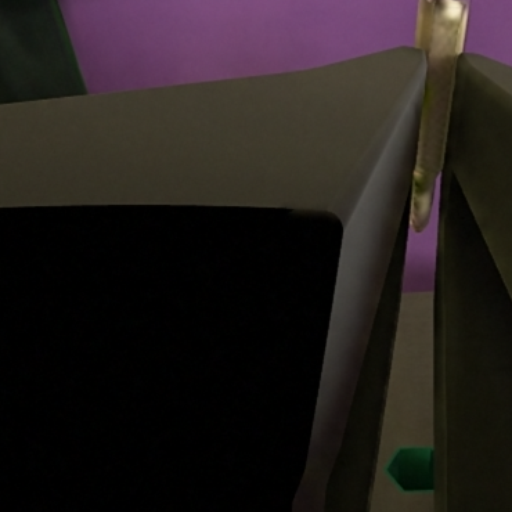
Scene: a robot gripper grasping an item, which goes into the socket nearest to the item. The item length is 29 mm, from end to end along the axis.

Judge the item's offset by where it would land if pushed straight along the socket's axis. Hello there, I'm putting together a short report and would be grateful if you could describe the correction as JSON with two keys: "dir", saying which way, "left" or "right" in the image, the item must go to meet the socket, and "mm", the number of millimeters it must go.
{"dir": "right", "mm": 2.7}
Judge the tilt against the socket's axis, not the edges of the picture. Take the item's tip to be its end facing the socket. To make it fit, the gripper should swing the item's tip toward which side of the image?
Right
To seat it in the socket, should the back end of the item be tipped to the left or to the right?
left
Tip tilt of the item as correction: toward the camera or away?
As correction, the tip should be tilted 13° toward the camera.
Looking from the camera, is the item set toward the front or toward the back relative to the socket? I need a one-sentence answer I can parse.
It is set toward the back.
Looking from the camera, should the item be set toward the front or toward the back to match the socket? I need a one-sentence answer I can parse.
It should be set toward the front.
